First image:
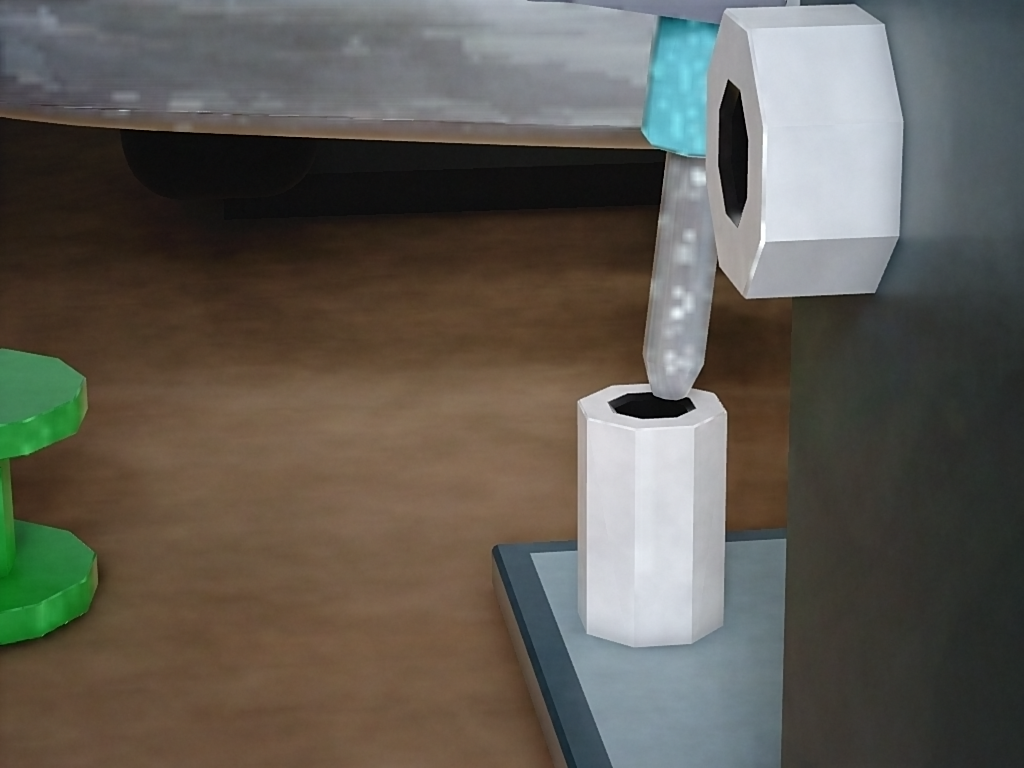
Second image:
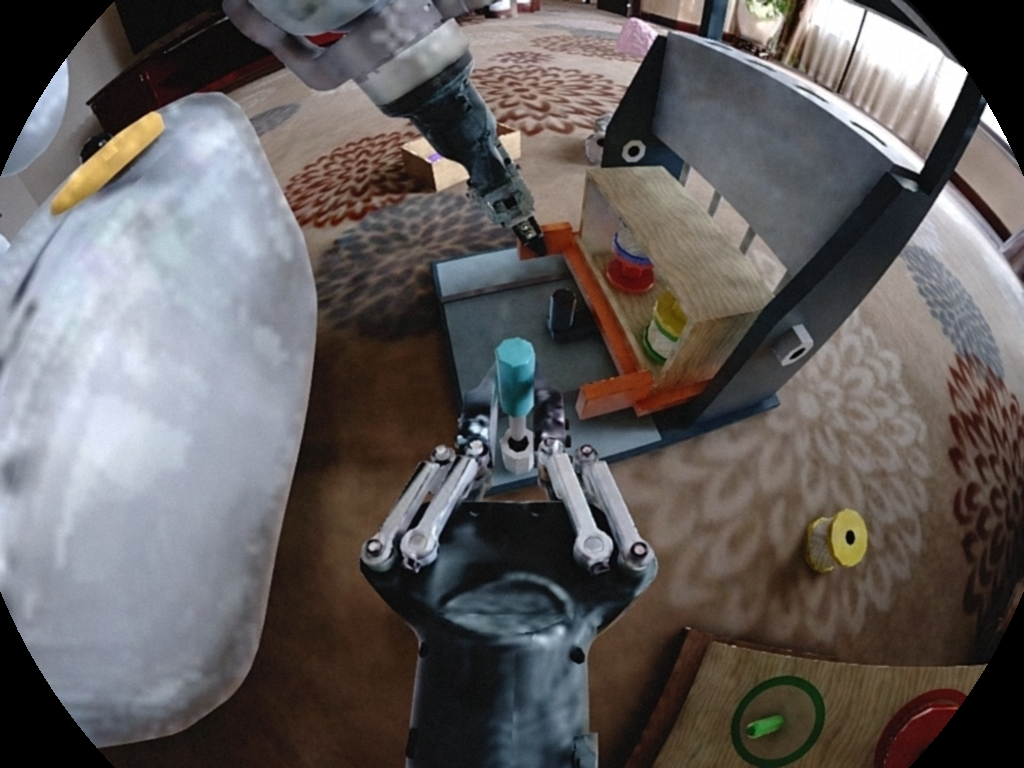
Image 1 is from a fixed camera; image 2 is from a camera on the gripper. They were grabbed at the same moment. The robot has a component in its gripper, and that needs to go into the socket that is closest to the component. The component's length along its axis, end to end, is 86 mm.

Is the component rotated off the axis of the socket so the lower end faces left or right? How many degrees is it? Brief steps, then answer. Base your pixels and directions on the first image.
Lower end at (668, 395)
50 mm back along its center line: (707, 81)
If it were straight, that would be at (671, 79)
The difference has a component of 35.6 px right
At about 6.67 px/mm, that's 35.6 / 6.67 = 5.3 mm
Its top leans asin(5.3 / 50) = 6° that way, so its lower end points left
Final answer: left, 6 degrees
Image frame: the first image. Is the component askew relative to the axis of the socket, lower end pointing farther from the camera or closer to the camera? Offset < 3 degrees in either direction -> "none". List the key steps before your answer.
If it were straight, the component would be seen about 72° from end-on
It's seen about 72° from end-on
Its top leans 72 - 72 = 0°
Final answer: none
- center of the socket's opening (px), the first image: (651, 405)
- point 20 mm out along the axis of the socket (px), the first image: (652, 281)
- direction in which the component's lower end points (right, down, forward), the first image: [-0.10, 0.94, 0.31]
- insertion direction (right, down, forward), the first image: [0.01, 0.95, 0.31]
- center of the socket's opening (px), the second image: (518, 442)
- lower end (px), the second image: (518, 437)
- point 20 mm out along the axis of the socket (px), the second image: (517, 430)
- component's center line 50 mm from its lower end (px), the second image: (516, 394)
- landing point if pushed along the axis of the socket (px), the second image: (518, 438)
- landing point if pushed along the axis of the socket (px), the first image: (668, 405)
